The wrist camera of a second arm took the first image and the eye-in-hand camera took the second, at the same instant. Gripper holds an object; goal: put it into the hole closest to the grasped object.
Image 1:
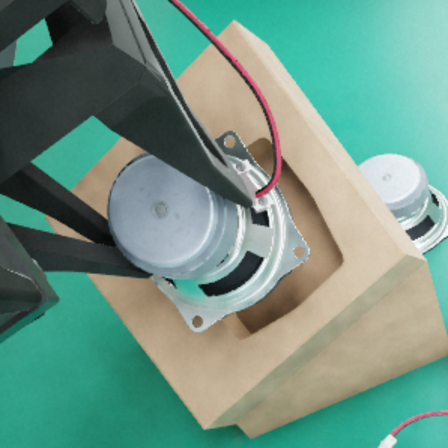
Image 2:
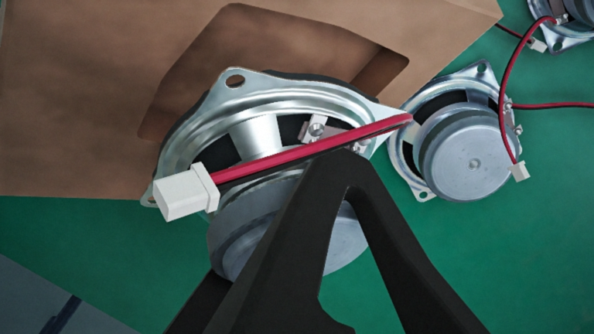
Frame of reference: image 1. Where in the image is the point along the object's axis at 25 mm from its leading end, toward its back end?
(178, 218)
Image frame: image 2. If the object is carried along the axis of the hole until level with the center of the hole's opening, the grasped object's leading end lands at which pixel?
(260, 103)
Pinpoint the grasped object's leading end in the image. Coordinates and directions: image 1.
(218, 234)
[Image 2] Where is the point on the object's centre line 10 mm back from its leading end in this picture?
(278, 178)
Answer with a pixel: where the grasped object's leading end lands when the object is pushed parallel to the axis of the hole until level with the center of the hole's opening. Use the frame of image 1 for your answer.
(244, 241)
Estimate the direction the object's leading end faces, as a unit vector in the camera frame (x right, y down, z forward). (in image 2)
[-0.25, -0.82, 0.52]
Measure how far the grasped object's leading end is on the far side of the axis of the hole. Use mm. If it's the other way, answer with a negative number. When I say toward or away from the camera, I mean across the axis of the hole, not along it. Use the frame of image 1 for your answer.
3.5
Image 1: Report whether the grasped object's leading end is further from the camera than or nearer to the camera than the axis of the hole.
Further
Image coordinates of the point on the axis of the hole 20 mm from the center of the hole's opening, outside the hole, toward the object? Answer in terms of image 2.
(282, 154)
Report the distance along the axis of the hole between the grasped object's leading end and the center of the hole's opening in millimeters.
17.4 mm
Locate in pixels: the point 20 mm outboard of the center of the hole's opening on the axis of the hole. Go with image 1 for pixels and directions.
(221, 233)
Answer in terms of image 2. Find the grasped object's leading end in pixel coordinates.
(270, 151)
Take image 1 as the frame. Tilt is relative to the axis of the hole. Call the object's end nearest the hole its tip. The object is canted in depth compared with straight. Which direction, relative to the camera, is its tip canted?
Away from the camera
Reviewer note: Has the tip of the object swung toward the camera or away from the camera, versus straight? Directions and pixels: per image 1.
The tip has swung 3.8° away from the camera.
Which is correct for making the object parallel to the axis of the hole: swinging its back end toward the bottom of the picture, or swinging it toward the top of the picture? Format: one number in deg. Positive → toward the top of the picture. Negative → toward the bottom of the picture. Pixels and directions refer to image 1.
-5.9
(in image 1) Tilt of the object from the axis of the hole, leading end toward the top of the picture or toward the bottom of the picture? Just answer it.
Down
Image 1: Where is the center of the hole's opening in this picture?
(251, 241)
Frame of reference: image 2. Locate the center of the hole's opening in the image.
(270, 99)
